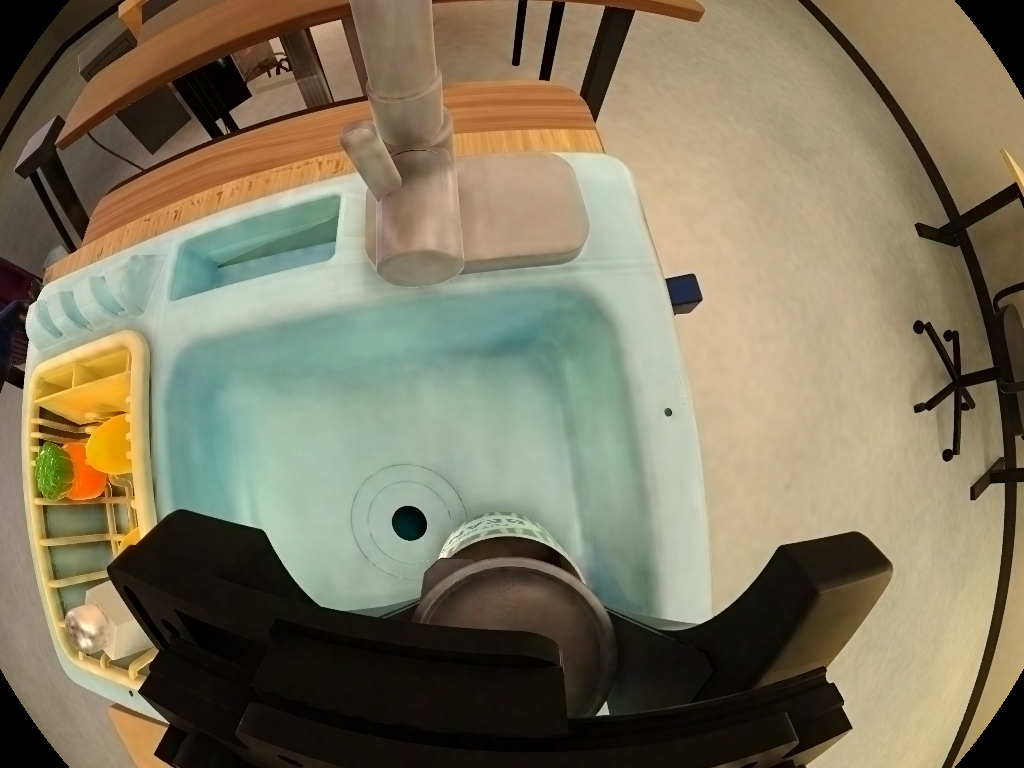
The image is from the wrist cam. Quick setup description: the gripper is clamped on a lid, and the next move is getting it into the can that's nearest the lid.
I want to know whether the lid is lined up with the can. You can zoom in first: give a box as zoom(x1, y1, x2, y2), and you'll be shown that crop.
zoom(300, 388, 680, 768)
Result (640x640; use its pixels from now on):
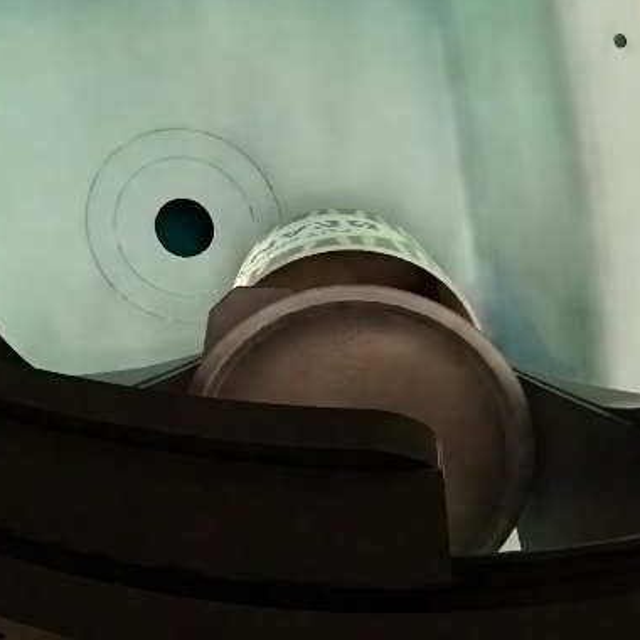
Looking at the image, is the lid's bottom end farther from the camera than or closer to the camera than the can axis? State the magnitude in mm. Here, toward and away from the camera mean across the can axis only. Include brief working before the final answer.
Leading end at [355, 450], can at [349, 377]
Gap along the axis ≈ 20.9 mm
Pushed straight in, it lands at [348, 407]
Its miss has a component of 29.4 px farther from the camera
Scale that way ≈ 3.97 px/mm
Offset = 29.4 / 3.97 = 7.4 mm
Final answer: Farther, 7.4 mm
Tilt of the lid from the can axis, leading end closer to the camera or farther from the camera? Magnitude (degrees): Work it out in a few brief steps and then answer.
Leading end at [355, 450]
10 mm back along its center line: [354, 454]
If it were straight, that would be at [359, 475]
The difference has a component of 18.7 px closer to the camera
At about 4.52 px/mm, that's 18.7 / 4.52 = 4.1 mm
Its rear end leans asin(4.1 / 10) = 24° that way, so its leading end points farther from the camera
Final answer: Farther, 24°
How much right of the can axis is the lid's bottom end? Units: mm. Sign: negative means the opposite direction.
-1.3
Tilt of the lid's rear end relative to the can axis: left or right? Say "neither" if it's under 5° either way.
neither
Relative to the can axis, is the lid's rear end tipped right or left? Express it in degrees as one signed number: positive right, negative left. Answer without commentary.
-1
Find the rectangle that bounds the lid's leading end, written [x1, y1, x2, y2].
[206, 310, 503, 585]
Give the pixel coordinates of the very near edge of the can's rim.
[329, 250]
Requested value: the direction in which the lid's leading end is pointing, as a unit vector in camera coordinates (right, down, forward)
[0.00, 0.56, 0.83]
